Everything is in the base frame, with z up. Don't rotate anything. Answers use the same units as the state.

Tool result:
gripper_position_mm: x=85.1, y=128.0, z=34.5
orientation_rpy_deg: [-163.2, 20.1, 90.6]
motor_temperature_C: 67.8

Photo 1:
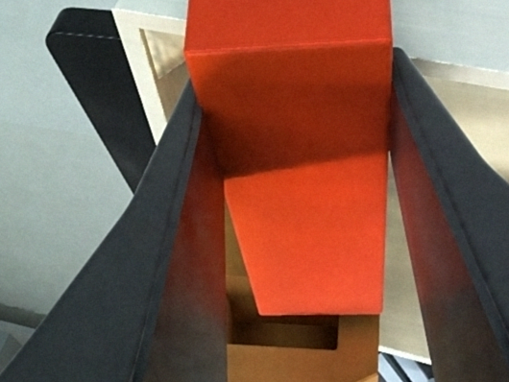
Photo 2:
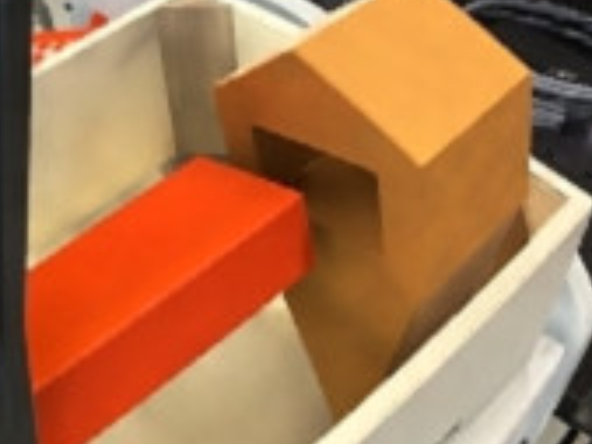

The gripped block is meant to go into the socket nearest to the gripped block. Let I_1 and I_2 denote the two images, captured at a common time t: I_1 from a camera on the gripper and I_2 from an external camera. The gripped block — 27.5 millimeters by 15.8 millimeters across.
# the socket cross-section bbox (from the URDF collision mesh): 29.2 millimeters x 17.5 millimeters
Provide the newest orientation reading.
[-163.2, 20.1, 90.6]

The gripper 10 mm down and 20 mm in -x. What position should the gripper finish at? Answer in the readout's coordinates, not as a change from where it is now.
x=65.1, y=128.0, z=24.5
